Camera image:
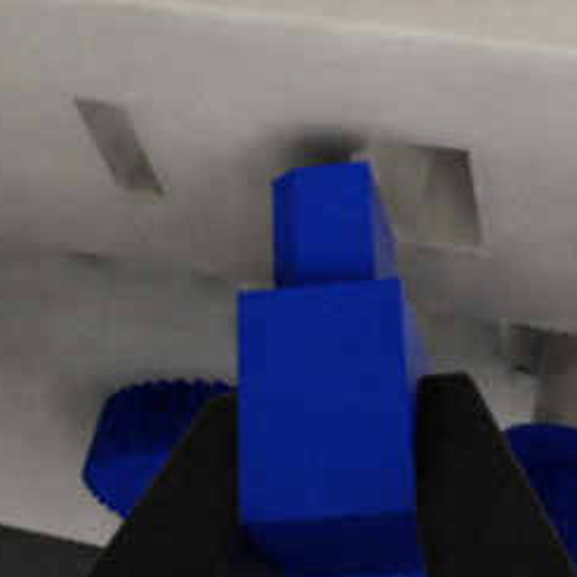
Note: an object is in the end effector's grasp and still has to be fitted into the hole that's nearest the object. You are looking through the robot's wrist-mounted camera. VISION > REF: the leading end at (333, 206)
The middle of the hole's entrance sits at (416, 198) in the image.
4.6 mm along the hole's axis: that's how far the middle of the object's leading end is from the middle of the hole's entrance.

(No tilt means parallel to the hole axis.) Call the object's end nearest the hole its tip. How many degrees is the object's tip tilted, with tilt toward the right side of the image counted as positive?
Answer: -16°

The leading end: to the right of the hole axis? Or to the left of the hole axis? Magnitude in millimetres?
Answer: 6.5 mm left

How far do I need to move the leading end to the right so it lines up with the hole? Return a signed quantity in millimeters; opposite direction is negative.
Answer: 6.5

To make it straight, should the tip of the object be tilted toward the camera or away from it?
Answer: The tip should be tilted 2° away from the camera.

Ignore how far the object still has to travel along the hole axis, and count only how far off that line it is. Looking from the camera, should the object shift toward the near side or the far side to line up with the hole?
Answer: Far side

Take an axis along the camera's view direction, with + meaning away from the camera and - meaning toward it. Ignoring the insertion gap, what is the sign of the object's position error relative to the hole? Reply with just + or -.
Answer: -
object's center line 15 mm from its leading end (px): (342, 391)
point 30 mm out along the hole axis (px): (337, 559)
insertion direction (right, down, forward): [0.24, -0.78, 0.58]
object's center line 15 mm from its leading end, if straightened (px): (289, 383)
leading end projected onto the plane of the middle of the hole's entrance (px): (346, 157)
